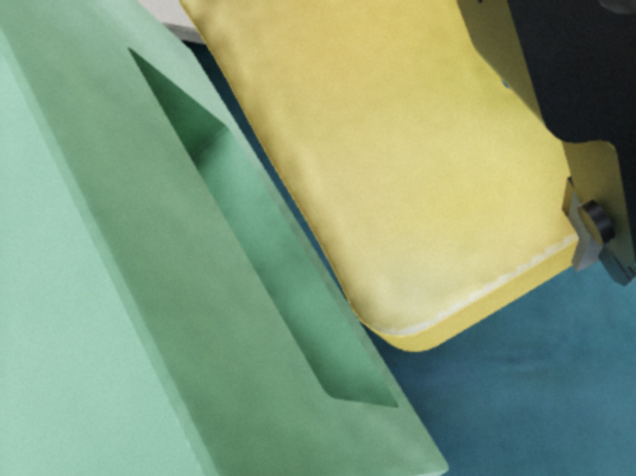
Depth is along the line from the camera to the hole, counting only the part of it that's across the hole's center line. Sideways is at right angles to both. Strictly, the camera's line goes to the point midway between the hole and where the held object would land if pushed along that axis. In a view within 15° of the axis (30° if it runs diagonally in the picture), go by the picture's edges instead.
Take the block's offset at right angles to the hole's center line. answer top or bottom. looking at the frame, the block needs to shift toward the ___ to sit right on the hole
bottom
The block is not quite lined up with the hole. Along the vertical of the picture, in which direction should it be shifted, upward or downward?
Downward
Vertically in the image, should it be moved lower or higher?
Lower
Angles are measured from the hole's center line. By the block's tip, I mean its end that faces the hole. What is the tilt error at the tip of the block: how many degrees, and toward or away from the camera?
6° toward the camera
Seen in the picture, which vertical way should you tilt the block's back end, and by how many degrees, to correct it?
Up, 8°
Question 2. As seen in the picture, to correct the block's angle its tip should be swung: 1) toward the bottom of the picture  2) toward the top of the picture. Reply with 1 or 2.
1
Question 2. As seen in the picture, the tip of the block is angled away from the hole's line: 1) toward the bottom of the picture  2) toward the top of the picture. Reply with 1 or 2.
2
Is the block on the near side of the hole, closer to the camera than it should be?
Yes
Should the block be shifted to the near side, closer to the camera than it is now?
No
